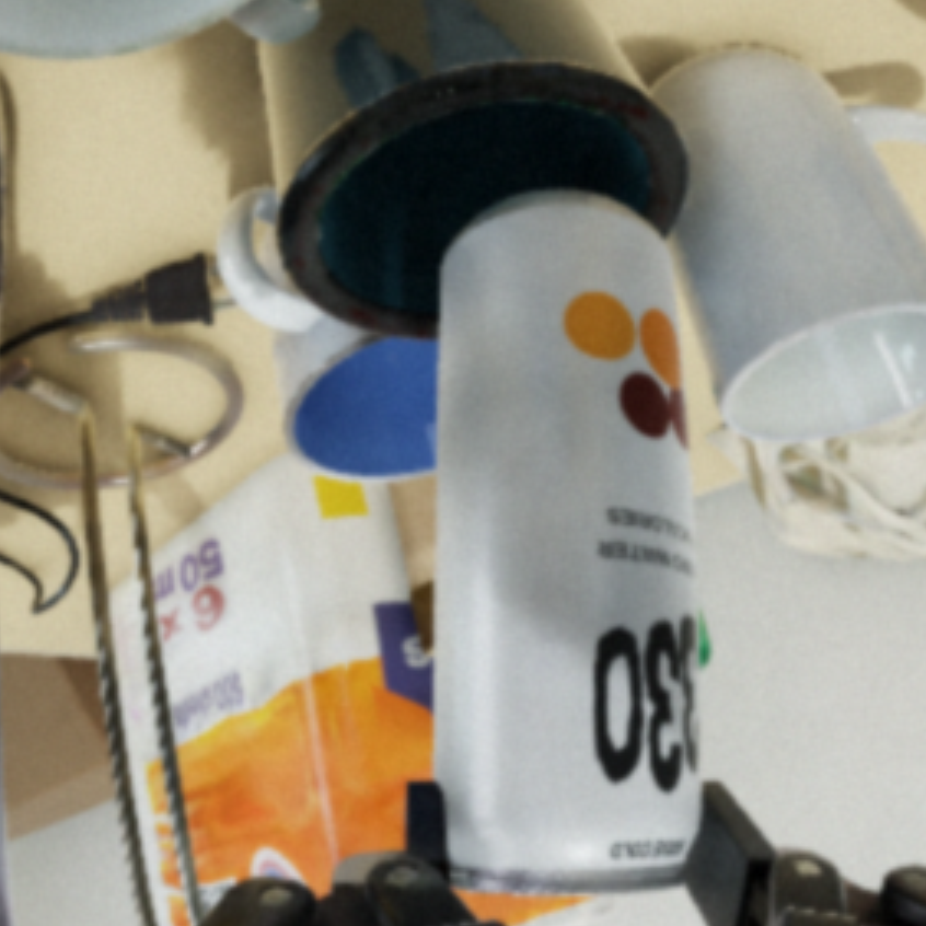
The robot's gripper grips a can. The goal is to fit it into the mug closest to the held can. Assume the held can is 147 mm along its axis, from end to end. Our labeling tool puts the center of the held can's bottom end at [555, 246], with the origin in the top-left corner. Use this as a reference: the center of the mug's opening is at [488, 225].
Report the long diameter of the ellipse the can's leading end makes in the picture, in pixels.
193
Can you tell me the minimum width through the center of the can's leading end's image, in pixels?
110
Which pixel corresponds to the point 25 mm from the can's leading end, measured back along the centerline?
[560, 331]
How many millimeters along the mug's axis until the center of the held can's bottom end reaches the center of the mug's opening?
12 mm
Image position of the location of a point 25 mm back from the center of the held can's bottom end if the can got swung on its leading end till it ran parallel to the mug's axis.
[583, 327]
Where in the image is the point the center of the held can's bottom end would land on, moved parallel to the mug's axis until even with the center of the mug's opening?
[542, 211]
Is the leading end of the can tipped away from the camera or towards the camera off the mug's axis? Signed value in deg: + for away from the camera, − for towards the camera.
0.0
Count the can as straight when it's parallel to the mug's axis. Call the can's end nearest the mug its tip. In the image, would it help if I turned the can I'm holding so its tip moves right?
No
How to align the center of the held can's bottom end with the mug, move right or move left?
left
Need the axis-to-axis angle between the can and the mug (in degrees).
12.0
